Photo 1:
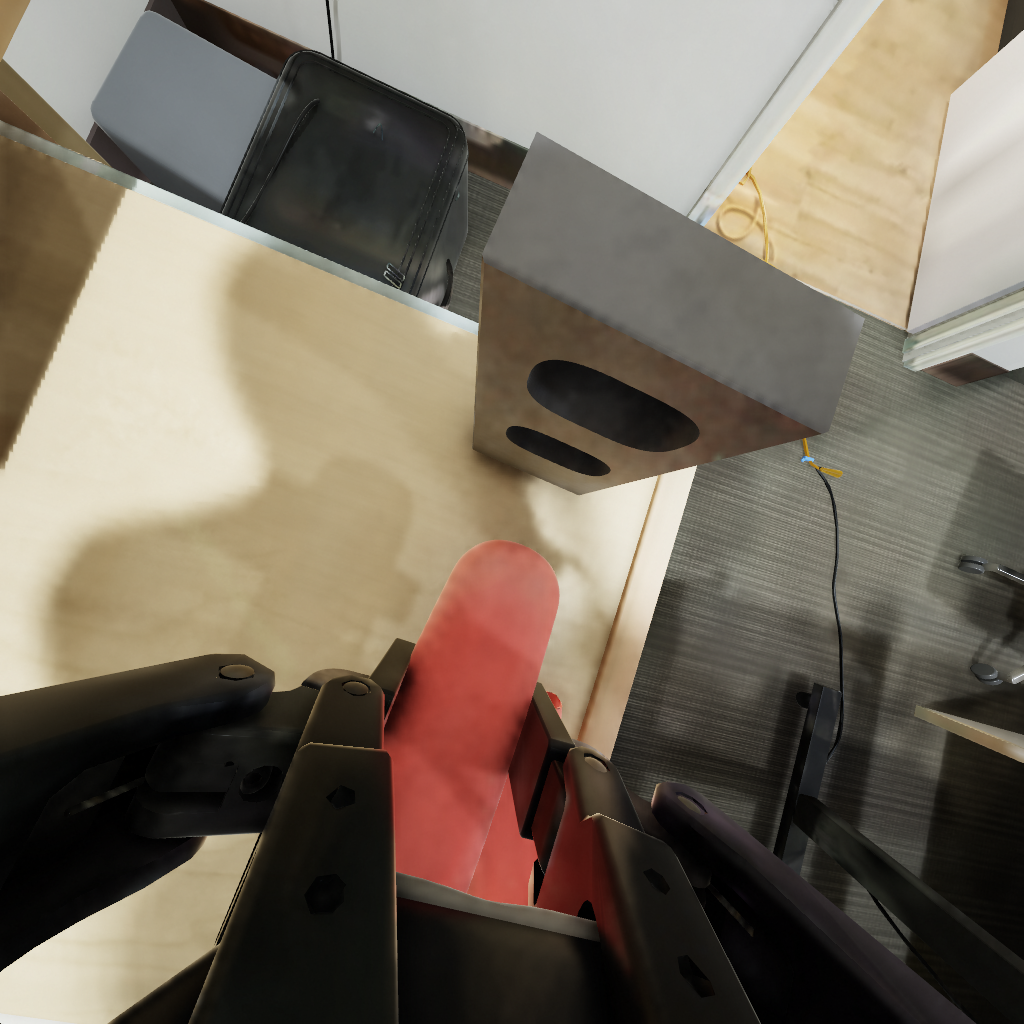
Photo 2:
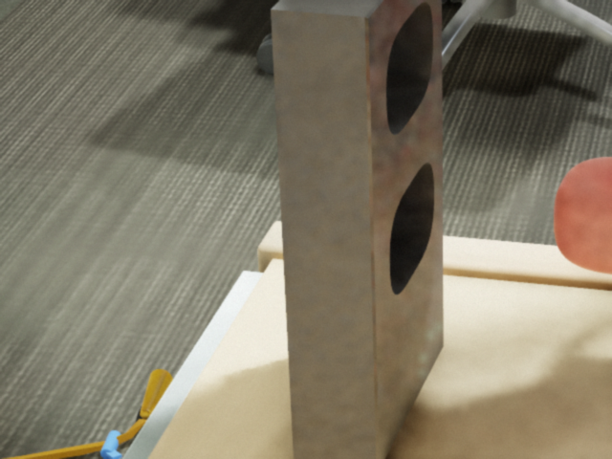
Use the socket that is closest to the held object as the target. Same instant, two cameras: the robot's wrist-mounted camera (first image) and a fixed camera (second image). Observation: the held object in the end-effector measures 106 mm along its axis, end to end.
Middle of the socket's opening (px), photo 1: [556, 453]
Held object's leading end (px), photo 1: [522, 544]
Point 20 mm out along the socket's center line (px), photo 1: [536, 504]
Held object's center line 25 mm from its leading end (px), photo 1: [492, 620]
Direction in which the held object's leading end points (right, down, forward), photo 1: [0.37, -0.93, 0.09]
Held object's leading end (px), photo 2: [555, 207]
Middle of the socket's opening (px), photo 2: [412, 227]
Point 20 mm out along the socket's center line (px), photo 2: [493, 237]
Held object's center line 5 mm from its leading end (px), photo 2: [577, 210]
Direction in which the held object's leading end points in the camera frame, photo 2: [-0.95, -0.11, 0.30]
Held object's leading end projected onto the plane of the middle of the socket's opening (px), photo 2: [410, 191]
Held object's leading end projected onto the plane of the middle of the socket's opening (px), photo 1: [562, 444]
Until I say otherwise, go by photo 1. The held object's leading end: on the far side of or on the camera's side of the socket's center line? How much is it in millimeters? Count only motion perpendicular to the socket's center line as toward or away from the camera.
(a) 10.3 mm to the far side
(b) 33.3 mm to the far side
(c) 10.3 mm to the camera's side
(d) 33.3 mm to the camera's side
c
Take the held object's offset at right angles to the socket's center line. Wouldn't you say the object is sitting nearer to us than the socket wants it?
Yes
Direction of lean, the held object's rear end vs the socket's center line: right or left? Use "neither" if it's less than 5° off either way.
neither
